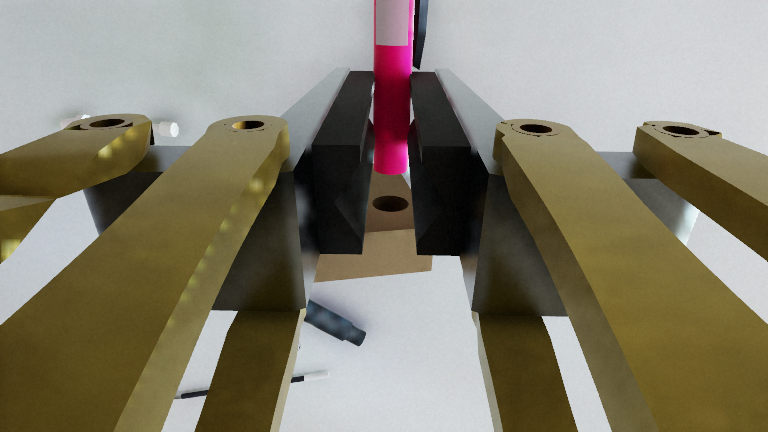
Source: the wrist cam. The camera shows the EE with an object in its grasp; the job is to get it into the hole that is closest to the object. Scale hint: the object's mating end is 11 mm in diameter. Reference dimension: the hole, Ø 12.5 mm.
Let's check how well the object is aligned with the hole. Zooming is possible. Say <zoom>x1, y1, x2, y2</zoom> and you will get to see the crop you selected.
<zoom>280, 0, 560, 280</zoom>
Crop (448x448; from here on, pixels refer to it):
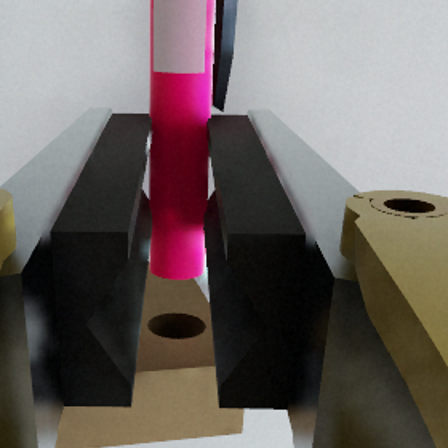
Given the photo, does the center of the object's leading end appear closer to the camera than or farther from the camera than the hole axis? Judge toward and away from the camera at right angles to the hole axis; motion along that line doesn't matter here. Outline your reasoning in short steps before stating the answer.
Leading end at [177, 269], hole at [176, 325]
Gap along the axis ≈ 14.5 mm
Pushed straight in, it lands at [174, 334]
Its miss has a component of 9.2 px closer to the camera
Scale that way ≈ 2.12 px/mm
Offset = 9.2 / 2.12 = 4.3 mm
Answer: Closer
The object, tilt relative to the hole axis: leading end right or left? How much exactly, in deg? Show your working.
Leading end at [177, 269]
30 mm back along its center line: [180, 111]
If it were straight, that would be at [182, 112]
The difference has a component of 2.3 px left
At about 5.6 px/mm, that's 2.3 / 5.6 = 0.4 mm
Its rear end leans asin(0.4 / 30) = 1° that way, so its leading end points right
Answer: Right, 1 degree
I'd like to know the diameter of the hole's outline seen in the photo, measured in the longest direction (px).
58 px
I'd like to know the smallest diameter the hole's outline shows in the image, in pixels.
26 px
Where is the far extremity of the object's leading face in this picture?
[177, 260]
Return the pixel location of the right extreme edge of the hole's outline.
[206, 326]
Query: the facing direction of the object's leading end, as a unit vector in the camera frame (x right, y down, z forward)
[-0.01, 0.89, 0.46]
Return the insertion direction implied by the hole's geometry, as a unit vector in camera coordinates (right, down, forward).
[-0.03, 0.88, 0.47]
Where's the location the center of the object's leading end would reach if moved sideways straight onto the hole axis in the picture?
[178, 261]
